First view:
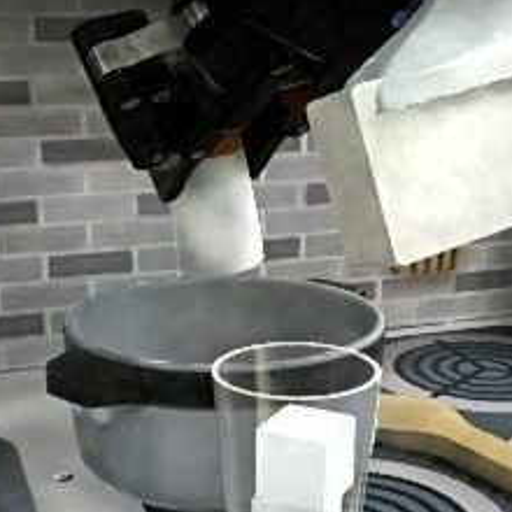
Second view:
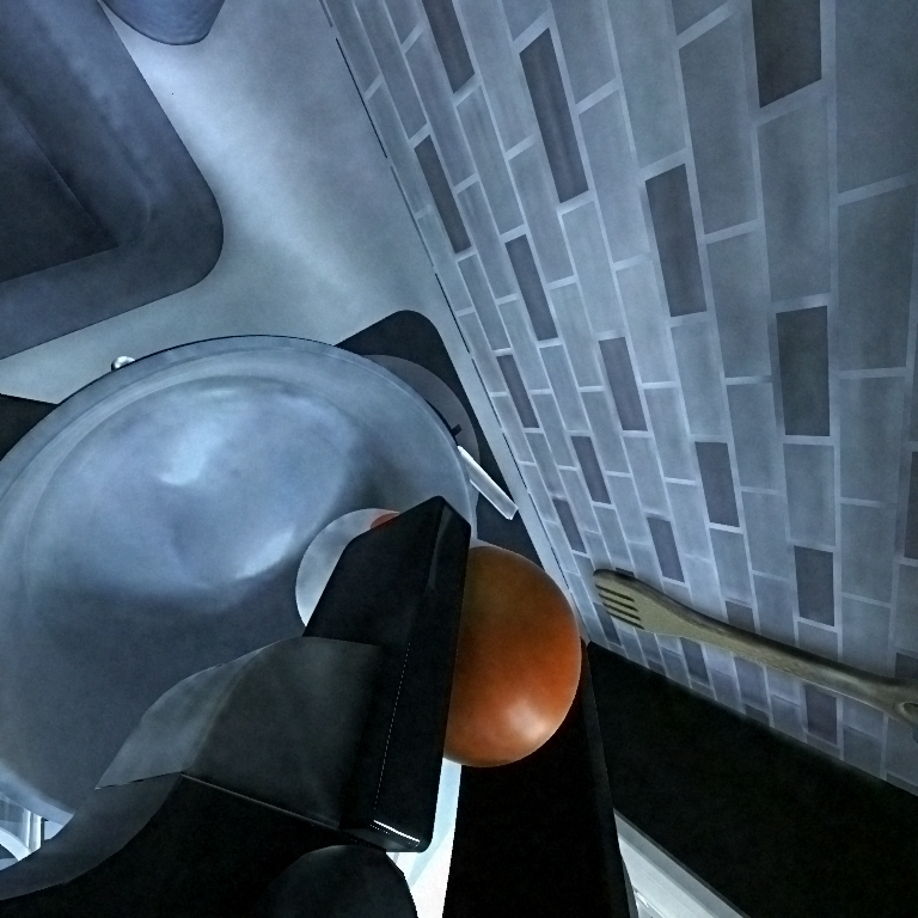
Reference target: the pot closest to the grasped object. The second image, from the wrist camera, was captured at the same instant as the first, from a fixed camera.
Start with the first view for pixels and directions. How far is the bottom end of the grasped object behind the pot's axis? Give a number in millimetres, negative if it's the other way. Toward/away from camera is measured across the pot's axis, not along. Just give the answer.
10
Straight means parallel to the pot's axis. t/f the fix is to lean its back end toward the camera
false
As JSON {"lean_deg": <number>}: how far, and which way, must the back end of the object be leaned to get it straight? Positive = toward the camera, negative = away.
{"lean_deg": -4}
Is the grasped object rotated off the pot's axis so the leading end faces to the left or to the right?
right
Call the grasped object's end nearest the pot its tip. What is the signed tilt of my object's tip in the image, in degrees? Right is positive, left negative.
7°
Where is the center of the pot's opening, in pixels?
(225, 314)
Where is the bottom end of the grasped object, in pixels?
(221, 264)
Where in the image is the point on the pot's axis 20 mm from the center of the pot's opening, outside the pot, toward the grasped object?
(224, 264)
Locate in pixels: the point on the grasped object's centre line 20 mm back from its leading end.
(214, 215)
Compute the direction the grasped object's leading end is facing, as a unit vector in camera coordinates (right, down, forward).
[0.12, 0.93, 0.35]
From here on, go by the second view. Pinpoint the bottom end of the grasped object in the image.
(367, 577)
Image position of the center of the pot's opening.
(304, 579)
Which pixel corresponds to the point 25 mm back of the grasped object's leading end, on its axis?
(415, 606)
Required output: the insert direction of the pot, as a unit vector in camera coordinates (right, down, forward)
[-0.64, -0.08, 0.77]
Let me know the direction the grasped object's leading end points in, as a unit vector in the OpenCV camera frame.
[-0.55, 0.02, 0.83]
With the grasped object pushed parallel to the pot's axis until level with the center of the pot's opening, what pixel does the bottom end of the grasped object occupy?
(337, 558)
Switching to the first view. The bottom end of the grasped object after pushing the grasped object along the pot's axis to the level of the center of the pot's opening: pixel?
(222, 307)
